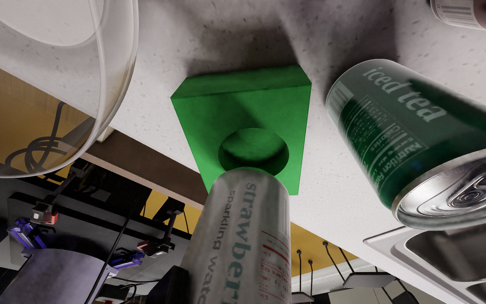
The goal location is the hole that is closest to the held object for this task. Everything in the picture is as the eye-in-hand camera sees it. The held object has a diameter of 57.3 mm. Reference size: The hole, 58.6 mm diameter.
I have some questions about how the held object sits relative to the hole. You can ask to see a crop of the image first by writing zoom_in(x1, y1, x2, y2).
zoom_in(130, 54, 380, 304)
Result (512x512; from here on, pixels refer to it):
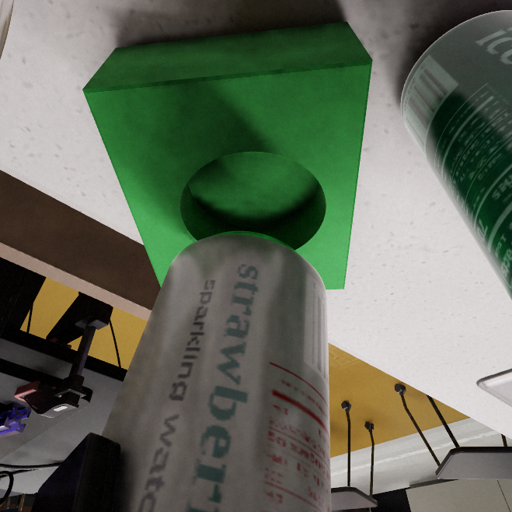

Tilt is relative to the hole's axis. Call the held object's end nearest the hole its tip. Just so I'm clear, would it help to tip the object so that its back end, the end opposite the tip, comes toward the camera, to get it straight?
No

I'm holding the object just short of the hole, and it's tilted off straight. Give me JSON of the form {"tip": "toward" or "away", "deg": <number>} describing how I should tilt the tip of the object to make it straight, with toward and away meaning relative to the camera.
{"tip": "toward", "deg": 2}

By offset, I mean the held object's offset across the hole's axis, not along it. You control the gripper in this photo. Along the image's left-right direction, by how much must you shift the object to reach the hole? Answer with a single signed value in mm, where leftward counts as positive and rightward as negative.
-1 mm

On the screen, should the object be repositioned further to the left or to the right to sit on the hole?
It should be repositioned further to the right.

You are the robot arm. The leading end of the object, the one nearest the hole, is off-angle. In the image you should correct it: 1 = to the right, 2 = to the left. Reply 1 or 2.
2

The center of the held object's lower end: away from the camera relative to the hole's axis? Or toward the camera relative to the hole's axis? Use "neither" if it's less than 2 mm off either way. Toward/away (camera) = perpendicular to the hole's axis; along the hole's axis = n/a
away
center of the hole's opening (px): (252, 212)
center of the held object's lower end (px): (248, 274)
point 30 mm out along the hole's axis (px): (252, 271)
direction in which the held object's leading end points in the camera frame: [0.18, -0.62, 0.76]
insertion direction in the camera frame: [0.04, -0.65, 0.76]
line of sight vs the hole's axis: 42 deg

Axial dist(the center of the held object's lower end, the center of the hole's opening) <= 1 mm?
no
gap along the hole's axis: 23 mm
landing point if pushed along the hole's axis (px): (248, 230)
